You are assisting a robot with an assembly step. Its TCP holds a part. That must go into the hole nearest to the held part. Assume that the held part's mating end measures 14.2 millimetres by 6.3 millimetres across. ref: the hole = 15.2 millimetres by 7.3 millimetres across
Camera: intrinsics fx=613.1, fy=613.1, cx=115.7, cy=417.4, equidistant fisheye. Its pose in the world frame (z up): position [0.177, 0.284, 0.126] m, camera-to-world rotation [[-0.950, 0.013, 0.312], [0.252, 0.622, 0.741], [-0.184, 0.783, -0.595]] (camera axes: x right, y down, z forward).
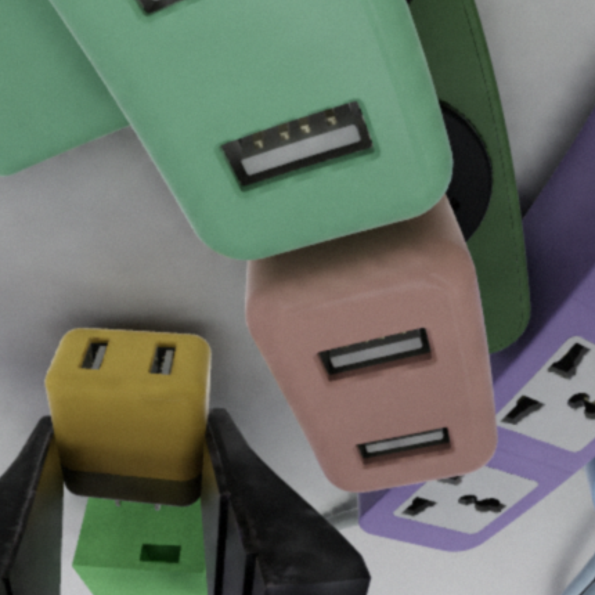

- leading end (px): [138, 504]
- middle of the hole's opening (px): [160, 553]
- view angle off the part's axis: 38°
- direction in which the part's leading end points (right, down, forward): [0.07, 0.72, 0.69]
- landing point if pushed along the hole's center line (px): [160, 552]
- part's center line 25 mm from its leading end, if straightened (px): [120, 461]
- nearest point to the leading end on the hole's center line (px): [139, 505]
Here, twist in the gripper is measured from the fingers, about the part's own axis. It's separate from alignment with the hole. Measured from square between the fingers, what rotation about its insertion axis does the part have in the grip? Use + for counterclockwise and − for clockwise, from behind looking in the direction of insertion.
-11°
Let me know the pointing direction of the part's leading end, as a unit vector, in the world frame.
[0.16, 0.98, 0.14]
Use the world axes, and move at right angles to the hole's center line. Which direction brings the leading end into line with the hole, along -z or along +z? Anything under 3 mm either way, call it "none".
none
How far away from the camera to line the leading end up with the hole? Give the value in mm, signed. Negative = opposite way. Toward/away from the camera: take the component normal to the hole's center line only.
-0.3
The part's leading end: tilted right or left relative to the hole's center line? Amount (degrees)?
12° left
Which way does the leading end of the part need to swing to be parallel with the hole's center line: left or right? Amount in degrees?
12° right
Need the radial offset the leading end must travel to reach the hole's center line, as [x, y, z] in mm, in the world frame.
[-0.1, 0.0, 0.3]
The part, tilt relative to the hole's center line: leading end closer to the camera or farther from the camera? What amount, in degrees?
3° closer
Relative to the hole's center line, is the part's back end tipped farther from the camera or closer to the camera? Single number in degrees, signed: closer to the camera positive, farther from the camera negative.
-3
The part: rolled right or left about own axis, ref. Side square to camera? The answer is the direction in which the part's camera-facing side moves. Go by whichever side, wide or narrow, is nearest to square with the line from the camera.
left
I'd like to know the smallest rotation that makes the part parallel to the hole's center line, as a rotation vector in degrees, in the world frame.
[-8, 0, 9]
